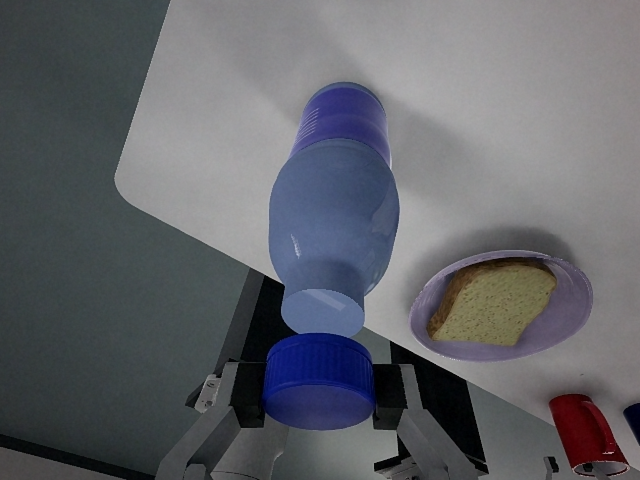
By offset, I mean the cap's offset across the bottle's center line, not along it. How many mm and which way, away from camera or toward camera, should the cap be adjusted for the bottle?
6.7 mm toward the camera.
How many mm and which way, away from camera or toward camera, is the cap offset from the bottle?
6.7 mm away from the camera.
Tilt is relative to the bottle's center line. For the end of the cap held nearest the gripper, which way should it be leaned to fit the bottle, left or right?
left
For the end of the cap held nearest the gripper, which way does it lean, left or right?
right
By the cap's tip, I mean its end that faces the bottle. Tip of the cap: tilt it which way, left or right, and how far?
4° to the right
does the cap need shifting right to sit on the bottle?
no
